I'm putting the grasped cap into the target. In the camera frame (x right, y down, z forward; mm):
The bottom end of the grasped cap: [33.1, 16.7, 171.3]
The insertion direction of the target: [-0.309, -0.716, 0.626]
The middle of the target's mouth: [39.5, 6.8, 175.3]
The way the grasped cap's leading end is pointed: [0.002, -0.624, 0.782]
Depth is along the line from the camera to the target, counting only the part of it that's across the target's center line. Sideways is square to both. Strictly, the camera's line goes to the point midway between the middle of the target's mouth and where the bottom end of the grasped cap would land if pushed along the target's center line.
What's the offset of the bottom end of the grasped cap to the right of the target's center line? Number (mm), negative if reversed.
-9.7

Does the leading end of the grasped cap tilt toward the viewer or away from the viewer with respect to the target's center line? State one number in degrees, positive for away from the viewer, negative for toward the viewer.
17.4

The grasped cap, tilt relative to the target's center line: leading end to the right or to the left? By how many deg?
Right, 11.4°
